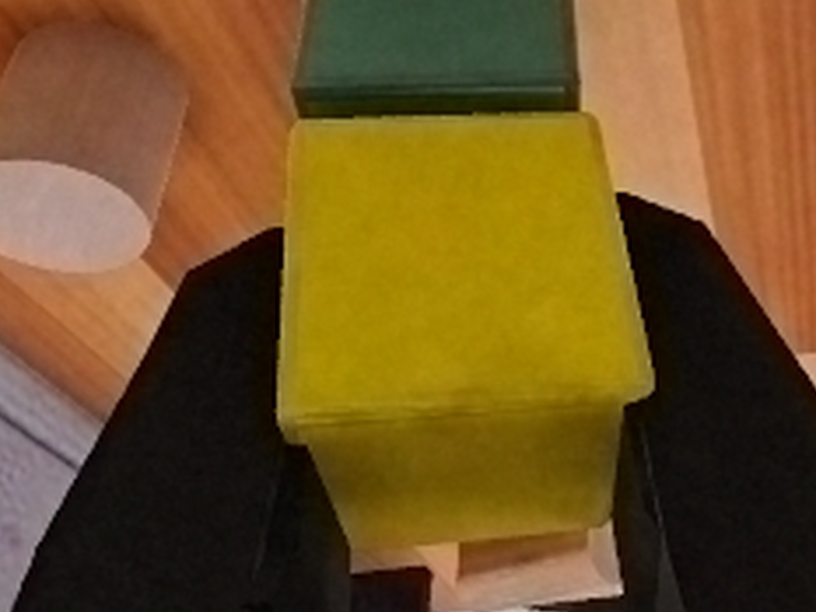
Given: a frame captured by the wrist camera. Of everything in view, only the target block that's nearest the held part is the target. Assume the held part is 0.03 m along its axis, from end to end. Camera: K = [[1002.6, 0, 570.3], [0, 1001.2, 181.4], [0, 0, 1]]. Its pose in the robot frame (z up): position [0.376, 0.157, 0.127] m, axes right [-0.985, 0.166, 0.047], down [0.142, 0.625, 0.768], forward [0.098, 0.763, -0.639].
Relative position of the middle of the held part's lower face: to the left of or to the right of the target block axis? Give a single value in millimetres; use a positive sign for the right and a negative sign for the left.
0.1
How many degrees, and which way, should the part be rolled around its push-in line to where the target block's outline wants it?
5° counterclockwise.
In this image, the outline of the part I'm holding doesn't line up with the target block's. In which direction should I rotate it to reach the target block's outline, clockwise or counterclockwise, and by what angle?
Counterclockwise, 5°.
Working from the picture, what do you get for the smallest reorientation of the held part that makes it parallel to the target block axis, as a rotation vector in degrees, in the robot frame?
[1, 5, 0]
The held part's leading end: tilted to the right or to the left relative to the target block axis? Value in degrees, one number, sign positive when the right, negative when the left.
-5
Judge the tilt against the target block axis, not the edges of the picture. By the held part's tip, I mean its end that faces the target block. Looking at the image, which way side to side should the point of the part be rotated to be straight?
Right
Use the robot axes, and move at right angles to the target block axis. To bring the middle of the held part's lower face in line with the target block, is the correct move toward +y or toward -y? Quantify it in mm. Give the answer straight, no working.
+y, 0.3 mm
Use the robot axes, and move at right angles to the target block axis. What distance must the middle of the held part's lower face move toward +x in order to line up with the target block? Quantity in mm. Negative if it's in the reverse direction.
0.2
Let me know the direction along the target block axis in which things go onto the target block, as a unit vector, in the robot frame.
[0.00, 0.00, -1.00]
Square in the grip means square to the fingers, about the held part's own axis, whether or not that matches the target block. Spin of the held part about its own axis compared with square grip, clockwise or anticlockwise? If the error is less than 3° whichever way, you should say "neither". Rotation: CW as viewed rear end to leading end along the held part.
clockwise
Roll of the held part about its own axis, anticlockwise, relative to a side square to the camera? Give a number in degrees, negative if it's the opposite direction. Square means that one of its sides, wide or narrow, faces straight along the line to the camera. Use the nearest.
-3
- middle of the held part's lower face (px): (446, 203)
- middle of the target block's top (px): (446, 181)
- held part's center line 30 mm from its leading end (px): (468, 479)
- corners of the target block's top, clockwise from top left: (284, 89), (582, 81), (577, 255), (335, 263)
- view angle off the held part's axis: 51°
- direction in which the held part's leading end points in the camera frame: [-0.14, -0.76, 0.63]
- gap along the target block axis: 3.2 mm
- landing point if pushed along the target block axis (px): (447, 179)
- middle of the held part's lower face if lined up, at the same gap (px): (445, 205)
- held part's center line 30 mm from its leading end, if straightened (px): (435, 481)
